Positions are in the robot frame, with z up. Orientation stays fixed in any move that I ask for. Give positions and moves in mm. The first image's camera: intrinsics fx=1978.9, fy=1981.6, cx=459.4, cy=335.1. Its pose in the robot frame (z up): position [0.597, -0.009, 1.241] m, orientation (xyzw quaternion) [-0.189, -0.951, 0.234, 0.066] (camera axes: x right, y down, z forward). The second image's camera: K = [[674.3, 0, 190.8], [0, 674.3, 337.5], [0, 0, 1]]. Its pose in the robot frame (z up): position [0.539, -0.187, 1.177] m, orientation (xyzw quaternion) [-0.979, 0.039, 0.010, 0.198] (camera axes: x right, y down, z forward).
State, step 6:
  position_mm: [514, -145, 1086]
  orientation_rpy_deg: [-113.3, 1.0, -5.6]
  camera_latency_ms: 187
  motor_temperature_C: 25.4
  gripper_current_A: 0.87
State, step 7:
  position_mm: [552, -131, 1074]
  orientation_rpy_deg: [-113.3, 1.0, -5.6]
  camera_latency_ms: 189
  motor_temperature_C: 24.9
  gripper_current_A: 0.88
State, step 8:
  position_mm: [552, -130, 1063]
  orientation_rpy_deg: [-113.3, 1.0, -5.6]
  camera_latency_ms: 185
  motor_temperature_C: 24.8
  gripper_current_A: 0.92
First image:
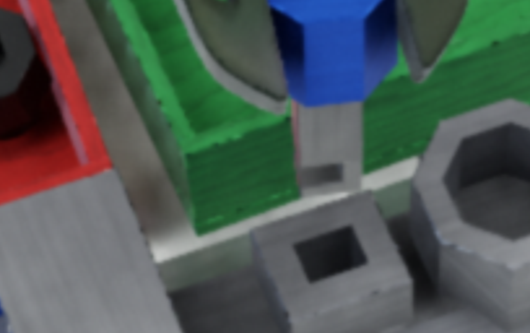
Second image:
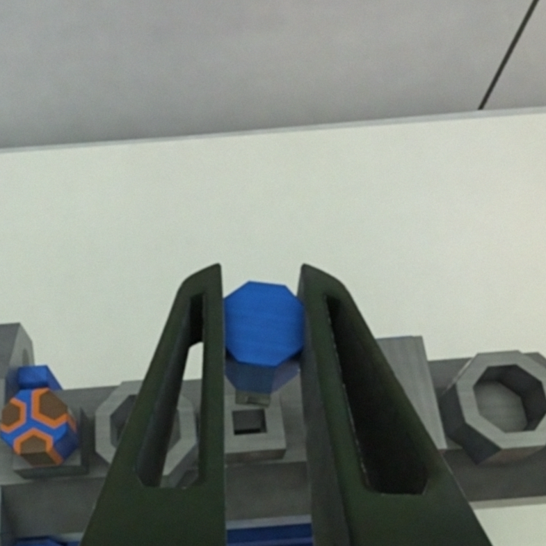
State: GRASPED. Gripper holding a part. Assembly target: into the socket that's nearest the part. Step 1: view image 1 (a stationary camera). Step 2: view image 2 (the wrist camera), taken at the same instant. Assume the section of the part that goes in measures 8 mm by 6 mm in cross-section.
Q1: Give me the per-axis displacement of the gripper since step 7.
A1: [0, 1, -11]

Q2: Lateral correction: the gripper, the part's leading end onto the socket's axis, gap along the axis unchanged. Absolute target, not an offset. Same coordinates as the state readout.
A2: [552, -131, 1063]
